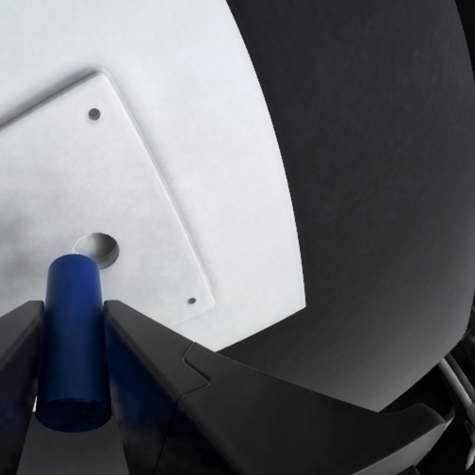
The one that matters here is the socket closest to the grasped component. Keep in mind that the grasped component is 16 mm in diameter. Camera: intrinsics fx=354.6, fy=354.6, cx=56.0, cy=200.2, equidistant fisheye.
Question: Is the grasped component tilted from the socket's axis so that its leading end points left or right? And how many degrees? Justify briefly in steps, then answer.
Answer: Leading end at x=73, y=273
30 mm back along its center line: x=73, y=350
If it were straight, that would be at x=74, y=351
The difference has a component of 0.8 px left
At about 4.1 px/mm, that's 0.8 / 4.1 = 0.2 mm
Its rear end leans asin(0.2 / 30) = 0° that way
Final answer: 0°

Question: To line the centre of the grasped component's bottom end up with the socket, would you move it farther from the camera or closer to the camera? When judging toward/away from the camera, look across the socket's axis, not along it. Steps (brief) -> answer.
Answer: Leading end at x=73, y=273, socket at x=95, y=252
Gap along the axis ≈ 20.6 mm
Pushed straight in, it lands at x=72, y=236
Its miss has a component of 17.6 px closer to the camera
Scale that way ≈ 2.25 px/mm
Offset = 17.6 / 2.25 = 7.8 mm
Final answer: Farther

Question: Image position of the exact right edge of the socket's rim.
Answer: x=119, y=250

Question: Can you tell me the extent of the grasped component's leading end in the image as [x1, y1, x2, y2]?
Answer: [47, 252, 99, 292]

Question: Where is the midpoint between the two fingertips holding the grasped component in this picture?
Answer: x=78, y=311

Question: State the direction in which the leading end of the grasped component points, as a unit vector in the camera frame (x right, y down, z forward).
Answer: [0.03, -0.46, 0.89]

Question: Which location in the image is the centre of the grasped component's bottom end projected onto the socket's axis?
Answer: x=99, y=290
